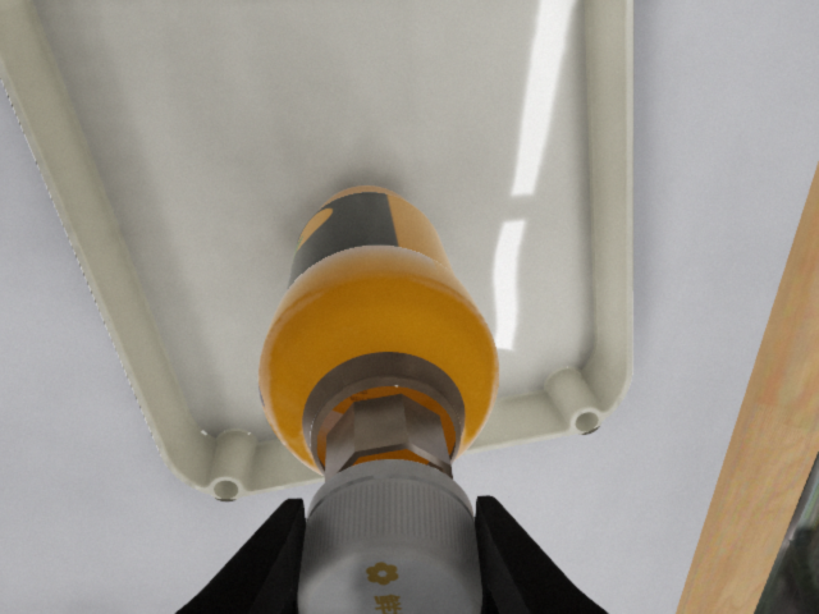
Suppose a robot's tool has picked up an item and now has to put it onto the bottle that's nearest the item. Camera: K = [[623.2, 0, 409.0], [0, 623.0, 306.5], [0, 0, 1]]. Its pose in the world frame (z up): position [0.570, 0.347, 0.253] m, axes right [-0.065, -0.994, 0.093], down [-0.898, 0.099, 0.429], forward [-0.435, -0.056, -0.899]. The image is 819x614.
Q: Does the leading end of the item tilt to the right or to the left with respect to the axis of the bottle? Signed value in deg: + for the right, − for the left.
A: 4.1

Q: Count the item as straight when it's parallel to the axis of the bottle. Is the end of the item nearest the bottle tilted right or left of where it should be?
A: right

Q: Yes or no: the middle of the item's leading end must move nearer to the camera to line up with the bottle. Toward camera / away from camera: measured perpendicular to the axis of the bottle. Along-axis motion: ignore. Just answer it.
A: yes

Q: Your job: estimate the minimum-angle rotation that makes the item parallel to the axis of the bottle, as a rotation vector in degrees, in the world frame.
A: [4, 2, 0]

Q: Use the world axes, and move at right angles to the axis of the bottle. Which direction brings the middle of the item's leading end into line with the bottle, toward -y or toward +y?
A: -y

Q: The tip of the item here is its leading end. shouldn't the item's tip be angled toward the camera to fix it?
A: no

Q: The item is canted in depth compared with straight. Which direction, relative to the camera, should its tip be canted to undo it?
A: Away from the camera

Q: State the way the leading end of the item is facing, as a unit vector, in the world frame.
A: [0.04, -0.07, -1.00]

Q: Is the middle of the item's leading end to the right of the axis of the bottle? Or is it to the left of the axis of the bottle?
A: left

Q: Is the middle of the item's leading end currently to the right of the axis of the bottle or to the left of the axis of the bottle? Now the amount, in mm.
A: left, 1 mm
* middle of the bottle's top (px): (392, 496)
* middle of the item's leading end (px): (390, 522)
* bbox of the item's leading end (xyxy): [306, 458, 473, 578]
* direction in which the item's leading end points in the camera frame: [-0.02, -0.47, 0.88]
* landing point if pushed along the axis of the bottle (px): (389, 508)
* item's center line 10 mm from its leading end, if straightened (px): (394, 564)
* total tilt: 4.6 degrees
